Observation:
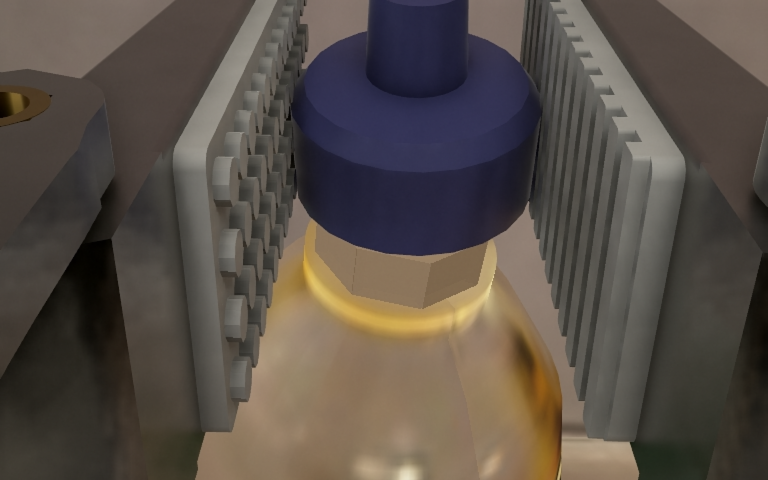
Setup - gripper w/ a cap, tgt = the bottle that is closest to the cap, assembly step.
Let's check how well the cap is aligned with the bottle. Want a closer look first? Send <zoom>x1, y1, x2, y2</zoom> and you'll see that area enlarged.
<zoom>120, 0, 560, 440</zoom>
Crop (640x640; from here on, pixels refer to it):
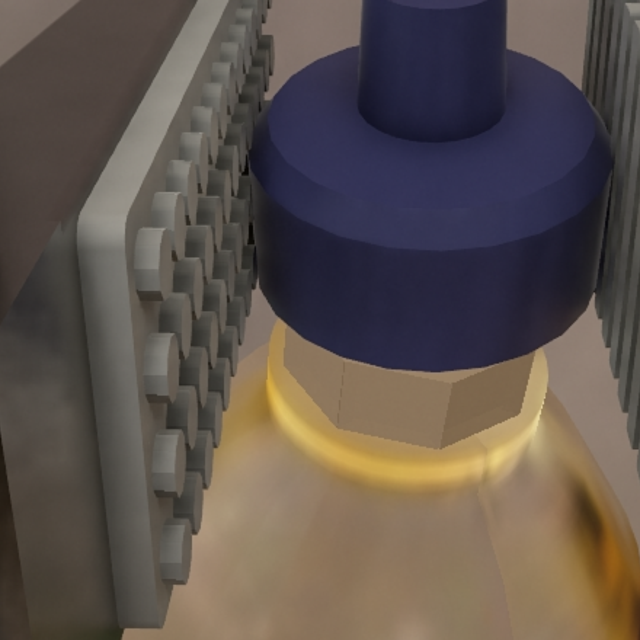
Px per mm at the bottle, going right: 13.4
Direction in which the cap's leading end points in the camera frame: [0.00, 0.75, 0.66]
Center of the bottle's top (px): (421, 290)
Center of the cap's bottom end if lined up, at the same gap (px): (426, 257)
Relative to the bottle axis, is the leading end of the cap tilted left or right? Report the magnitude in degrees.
6° right
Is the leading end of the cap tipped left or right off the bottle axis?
Right
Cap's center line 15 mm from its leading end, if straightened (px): (455, 80)
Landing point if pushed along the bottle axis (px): (421, 291)
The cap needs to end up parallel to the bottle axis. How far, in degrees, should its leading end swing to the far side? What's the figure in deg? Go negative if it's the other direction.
1
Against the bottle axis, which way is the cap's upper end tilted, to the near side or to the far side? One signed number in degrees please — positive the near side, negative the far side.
-1
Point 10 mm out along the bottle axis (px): (438, 181)
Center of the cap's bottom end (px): (426, 258)
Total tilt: 6°
